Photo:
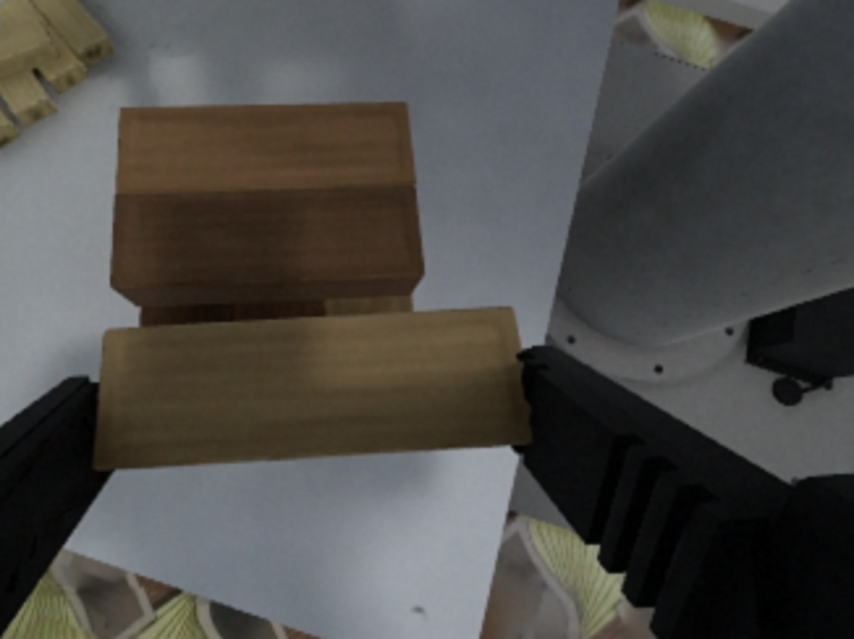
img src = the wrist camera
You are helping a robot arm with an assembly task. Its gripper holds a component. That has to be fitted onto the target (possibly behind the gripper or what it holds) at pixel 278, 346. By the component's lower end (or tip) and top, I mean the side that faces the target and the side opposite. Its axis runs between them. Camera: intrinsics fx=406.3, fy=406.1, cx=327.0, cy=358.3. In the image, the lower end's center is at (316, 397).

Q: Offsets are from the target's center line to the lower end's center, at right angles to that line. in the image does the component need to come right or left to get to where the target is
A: left
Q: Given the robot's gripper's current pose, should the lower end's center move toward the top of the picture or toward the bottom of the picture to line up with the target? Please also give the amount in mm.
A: Up, 13.8 mm
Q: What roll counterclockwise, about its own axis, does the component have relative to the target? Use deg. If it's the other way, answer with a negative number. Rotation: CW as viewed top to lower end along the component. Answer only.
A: 1
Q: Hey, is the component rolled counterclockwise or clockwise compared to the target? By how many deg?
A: Counterclockwise, 1 degree
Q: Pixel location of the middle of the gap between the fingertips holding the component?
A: (315, 405)
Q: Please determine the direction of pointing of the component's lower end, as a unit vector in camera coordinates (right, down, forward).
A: [0.00, 0.26, 0.97]
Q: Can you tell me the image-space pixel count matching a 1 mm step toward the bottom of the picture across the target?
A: 4.1
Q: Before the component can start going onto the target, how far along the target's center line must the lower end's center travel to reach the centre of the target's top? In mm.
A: Can't tell exactly from nearly end-on: probably 17 to 28 mm. A side view would settle it.
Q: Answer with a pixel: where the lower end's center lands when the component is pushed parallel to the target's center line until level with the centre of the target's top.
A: (315, 405)
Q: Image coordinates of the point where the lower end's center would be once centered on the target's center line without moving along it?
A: (270, 324)
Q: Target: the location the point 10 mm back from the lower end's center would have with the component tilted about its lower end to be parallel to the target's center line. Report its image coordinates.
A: (316, 390)
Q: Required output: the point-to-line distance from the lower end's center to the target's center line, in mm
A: 16.3 mm
